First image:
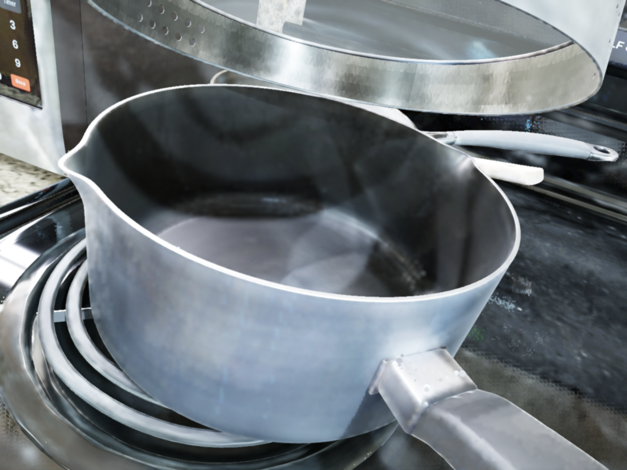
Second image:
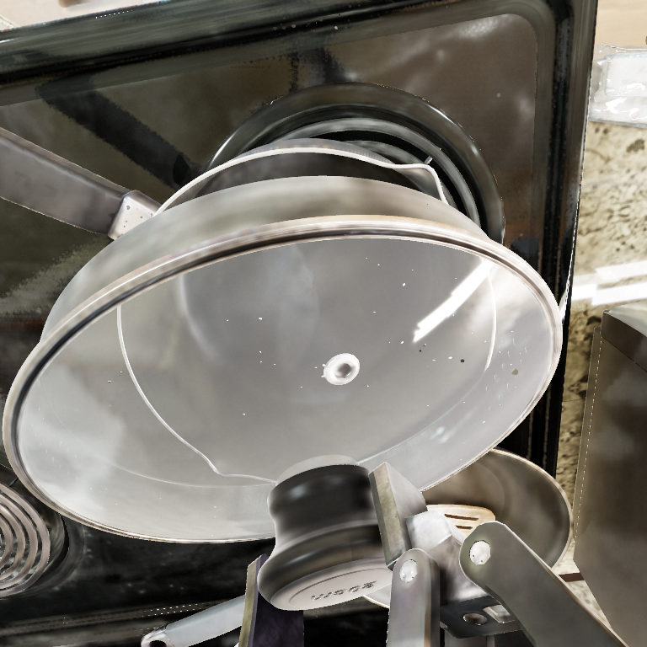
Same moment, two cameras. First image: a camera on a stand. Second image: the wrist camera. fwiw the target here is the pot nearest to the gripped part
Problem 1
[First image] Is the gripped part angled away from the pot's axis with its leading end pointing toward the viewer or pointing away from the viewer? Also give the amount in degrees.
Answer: 24° toward
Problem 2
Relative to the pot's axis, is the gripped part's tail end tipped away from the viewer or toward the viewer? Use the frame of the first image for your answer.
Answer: away
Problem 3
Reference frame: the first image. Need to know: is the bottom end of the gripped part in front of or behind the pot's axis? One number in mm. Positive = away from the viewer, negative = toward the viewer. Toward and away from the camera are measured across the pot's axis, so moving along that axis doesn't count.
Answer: -9
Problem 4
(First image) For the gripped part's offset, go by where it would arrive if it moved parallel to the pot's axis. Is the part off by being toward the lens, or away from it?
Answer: Toward the lens, 9 mm.
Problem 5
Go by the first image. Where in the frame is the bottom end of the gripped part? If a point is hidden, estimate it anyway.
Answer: [333, 64]
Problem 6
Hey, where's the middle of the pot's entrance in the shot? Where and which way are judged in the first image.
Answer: [311, 159]
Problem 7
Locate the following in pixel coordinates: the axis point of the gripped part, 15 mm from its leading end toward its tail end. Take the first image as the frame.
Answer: [341, 27]
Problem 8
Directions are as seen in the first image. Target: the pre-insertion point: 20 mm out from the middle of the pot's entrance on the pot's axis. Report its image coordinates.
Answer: [320, 120]
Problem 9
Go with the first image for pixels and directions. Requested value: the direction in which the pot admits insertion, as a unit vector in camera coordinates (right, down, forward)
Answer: [-0.21, 0.82, 0.53]
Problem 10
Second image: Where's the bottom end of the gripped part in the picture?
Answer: [297, 381]
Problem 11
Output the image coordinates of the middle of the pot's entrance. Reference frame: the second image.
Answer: [308, 345]
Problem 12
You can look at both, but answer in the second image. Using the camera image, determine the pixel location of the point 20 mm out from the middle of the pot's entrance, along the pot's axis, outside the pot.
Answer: [308, 364]
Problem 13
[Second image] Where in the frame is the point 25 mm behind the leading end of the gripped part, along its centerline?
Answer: [308, 431]
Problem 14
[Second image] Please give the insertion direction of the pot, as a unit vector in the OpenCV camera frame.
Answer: [-0.02, -0.43, 0.90]
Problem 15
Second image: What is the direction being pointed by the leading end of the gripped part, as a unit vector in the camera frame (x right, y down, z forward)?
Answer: [-0.22, -0.72, 0.66]
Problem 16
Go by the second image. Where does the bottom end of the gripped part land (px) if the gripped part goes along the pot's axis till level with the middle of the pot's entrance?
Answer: [300, 332]
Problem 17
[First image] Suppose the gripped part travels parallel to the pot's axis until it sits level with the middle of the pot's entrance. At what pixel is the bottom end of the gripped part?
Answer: [310, 167]
